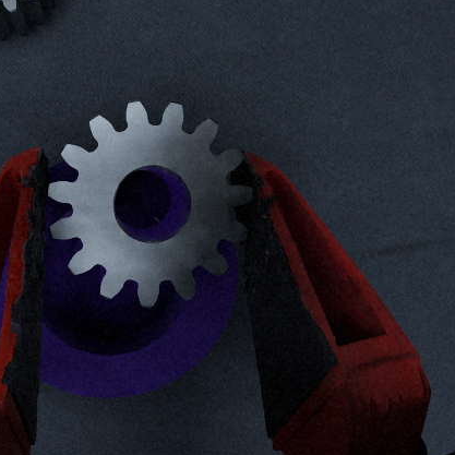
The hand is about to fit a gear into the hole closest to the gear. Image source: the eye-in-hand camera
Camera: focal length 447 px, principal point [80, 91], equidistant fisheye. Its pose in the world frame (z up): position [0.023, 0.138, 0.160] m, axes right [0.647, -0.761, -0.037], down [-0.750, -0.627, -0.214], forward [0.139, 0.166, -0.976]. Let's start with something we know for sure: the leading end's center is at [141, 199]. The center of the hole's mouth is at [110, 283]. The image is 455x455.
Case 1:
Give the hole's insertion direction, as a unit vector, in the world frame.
[0.00, 0.00, -1.00]
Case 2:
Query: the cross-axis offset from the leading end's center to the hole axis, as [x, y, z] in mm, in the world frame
[-22.5, -9.0, 0.0]
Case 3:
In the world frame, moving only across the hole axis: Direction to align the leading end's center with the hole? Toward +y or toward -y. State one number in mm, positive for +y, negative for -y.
-9.0
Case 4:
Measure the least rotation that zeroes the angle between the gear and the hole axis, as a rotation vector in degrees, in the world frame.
[0, 1, 0]
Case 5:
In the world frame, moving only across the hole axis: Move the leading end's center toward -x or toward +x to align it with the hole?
-x
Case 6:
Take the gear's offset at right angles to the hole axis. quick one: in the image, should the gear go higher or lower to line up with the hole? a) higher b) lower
b
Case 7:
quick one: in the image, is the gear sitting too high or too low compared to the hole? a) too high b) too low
a
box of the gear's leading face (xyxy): [58, 117, 221, 280]
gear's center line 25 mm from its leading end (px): [152, 204]
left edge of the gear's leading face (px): [57, 199]
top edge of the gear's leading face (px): [140, 116]
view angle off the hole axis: 12°
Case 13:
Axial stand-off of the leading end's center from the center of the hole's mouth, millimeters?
Can't tell exactly from nearly end-on: about 0 to 9 mm. A look from the side would help.
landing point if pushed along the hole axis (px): [139, 198]
